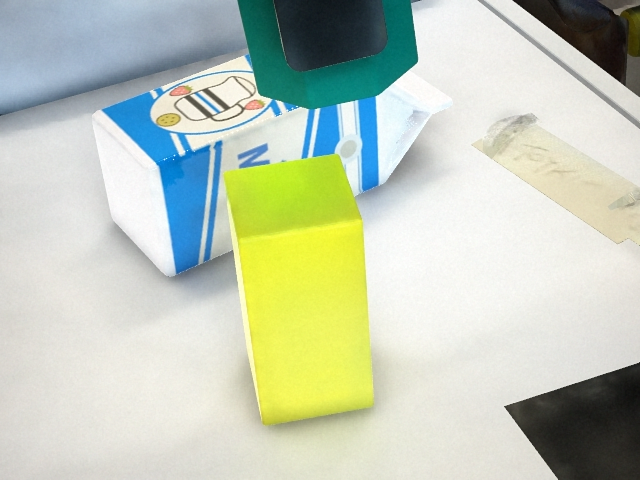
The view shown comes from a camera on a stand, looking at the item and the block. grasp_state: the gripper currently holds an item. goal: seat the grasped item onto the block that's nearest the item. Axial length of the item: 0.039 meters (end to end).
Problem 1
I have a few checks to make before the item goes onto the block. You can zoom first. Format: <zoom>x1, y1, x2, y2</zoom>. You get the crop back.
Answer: <zoom>170, 0, 550, 380</zoom>
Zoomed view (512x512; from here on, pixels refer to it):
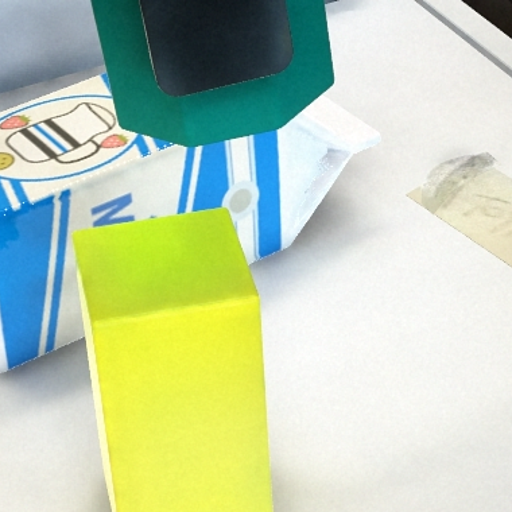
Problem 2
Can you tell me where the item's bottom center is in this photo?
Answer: (222, 85)
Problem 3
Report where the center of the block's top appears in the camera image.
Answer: (162, 261)
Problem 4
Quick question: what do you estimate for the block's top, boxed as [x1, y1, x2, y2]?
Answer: [69, 203, 261, 325]
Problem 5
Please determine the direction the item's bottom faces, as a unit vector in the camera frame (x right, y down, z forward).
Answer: [0.16, 0.78, 0.61]
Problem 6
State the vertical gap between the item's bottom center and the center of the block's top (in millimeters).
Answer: 23.8 mm
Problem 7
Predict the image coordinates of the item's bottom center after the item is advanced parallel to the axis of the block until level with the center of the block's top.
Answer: (230, 198)
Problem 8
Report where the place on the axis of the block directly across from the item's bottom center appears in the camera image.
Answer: (150, 146)
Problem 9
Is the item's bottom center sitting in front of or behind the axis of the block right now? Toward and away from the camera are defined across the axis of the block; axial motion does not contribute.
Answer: Behind
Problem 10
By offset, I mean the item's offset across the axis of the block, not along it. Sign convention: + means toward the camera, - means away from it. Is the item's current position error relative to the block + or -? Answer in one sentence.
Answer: The error is -.
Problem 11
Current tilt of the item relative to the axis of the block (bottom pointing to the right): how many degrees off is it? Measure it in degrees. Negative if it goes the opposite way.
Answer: 5
